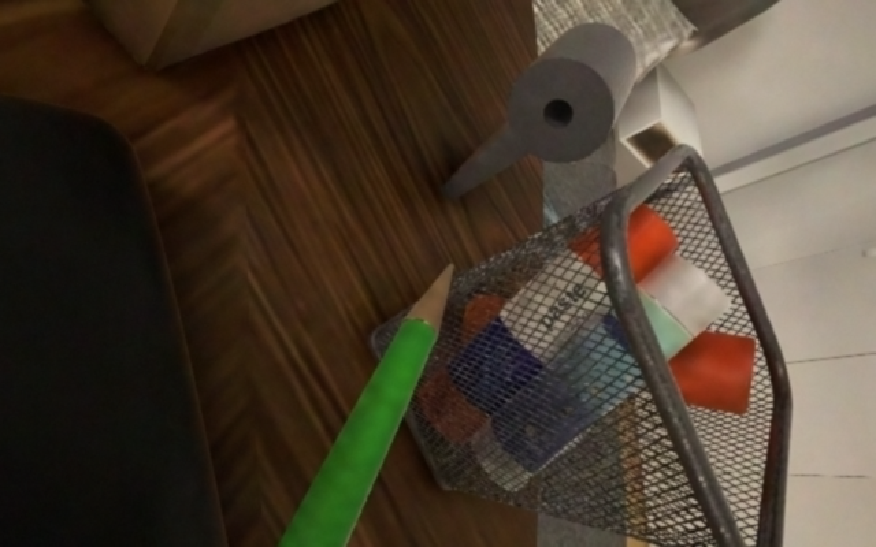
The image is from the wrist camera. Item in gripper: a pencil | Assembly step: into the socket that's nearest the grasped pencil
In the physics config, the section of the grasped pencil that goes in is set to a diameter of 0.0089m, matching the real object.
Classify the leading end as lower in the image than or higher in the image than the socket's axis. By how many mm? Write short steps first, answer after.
Leading end at (451, 265), socket at (558, 114)
Gap along the axis ≈ 95.7 mm
Pushed straight in, it lands at (553, 125)
Its miss has a component of 11.7 px toward the bottom of the picture
Scale that way ≈ 2.49 px/mm
Offset = 11.7 / 2.49 = 4.7 mm
Final answer: 4.7 mm lower

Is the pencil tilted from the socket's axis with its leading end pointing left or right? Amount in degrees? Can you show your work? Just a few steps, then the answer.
Leading end at (451, 265)
50 mm back along its center line: (371, 427)
If it were straight, that would be at (340, 419)
The difference has a component of 33.2 px right
At about 4.98 px/mm, that's 33.2 / 4.98 = 6.7 mm
Its tail end leans asin(6.7 / 50) = 8° that way, so its leading end points left
Final answer: 8° left

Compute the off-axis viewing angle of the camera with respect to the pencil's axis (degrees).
42

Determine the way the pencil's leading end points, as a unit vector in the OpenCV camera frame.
[0.32, -0.61, 0.73]

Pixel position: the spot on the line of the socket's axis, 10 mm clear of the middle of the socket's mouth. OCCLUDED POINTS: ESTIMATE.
(550, 123)

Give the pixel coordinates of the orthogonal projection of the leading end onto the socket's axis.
(456, 252)
